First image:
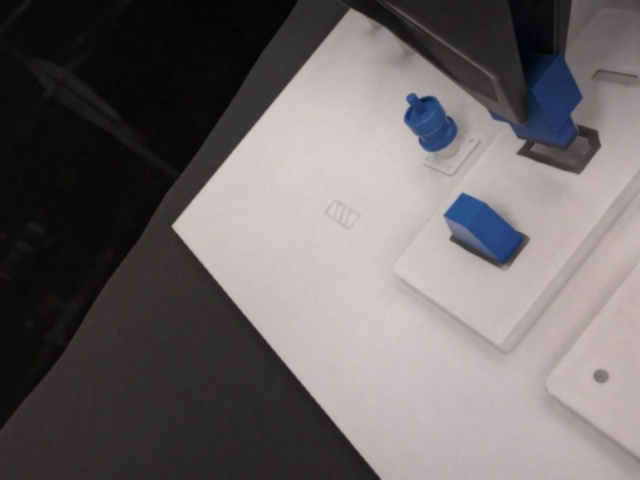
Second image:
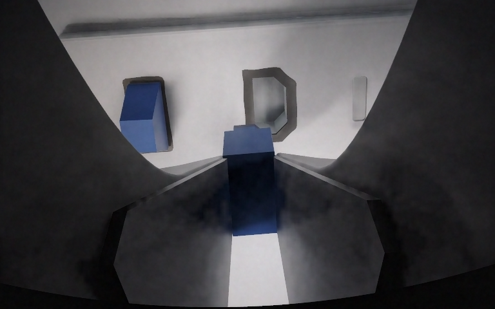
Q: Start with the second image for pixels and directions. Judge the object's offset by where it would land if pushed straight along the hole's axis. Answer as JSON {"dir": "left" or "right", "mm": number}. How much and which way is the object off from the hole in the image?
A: {"dir": "left", "mm": 6.8}

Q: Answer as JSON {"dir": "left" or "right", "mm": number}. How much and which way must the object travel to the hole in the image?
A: {"dir": "right", "mm": 6.8}

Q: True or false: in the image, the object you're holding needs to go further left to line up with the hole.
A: False

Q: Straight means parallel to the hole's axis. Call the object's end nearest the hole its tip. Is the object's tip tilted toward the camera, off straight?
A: No.

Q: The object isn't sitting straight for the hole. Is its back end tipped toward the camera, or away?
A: Toward

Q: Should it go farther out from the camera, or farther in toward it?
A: Farther in toward the camera, 7.3 mm.
